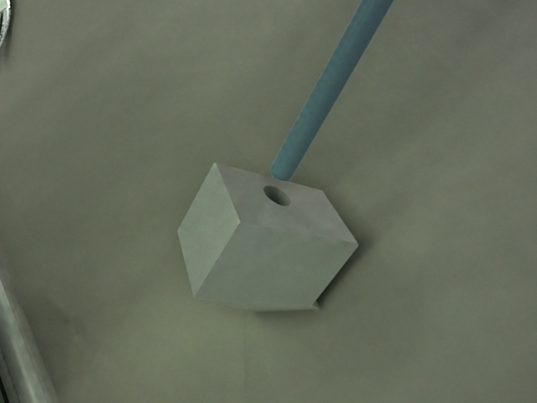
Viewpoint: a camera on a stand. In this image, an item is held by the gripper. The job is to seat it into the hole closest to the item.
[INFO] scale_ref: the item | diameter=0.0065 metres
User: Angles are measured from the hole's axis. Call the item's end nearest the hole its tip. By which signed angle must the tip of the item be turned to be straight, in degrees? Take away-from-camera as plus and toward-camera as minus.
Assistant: -4°

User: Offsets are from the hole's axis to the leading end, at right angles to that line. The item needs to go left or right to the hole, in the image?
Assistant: Right

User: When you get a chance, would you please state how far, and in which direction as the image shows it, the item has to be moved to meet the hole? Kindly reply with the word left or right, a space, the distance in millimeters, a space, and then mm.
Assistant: right 2.6 mm

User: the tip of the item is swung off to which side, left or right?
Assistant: right

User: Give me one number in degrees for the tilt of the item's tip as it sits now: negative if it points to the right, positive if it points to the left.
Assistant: -2°

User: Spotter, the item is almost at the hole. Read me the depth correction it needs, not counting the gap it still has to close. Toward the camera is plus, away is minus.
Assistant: -1.3 mm
